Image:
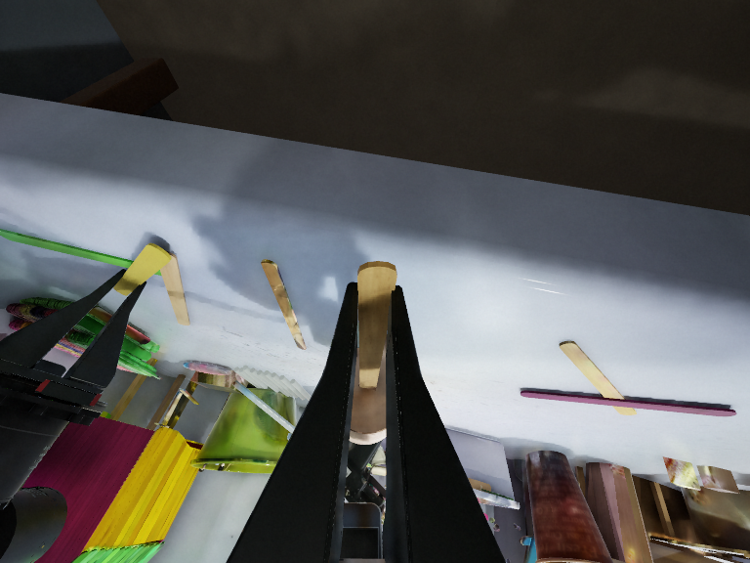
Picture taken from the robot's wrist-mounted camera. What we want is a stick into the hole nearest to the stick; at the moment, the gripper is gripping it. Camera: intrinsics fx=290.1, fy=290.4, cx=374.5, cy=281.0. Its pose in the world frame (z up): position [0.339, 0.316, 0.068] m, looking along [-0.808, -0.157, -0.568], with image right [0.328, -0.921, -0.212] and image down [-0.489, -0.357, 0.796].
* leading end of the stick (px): (368, 386)
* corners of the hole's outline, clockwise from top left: (359, 382), (376, 386), (375, 390), (358, 386)
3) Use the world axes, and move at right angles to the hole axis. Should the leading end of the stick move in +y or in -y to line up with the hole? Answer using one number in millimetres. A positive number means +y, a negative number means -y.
0.4
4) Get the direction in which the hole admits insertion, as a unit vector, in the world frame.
[-0.96, -0.29, 0.00]
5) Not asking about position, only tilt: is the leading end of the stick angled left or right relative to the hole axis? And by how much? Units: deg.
0°
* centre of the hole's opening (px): (367, 386)
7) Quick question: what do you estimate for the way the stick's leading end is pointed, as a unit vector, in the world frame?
[-0.96, -0.29, -0.05]
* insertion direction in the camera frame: [-0.05, 0.57, 0.82]
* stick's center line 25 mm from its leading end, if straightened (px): (369, 374)
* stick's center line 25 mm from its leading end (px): (368, 376)
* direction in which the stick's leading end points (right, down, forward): [-0.04, 0.53, 0.84]
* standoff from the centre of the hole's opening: 0.9 mm
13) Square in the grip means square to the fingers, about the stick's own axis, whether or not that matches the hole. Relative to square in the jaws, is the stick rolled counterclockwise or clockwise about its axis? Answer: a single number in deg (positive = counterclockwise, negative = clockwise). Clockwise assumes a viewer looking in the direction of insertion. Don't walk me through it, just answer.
2
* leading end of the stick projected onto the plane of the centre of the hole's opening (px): (368, 386)
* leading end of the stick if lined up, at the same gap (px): (367, 385)
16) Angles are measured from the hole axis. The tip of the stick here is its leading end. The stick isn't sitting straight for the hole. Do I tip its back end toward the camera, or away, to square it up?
Away
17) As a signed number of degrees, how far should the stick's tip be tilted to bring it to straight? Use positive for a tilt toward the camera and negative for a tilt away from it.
+3°
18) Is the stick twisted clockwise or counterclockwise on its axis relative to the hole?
counterclockwise
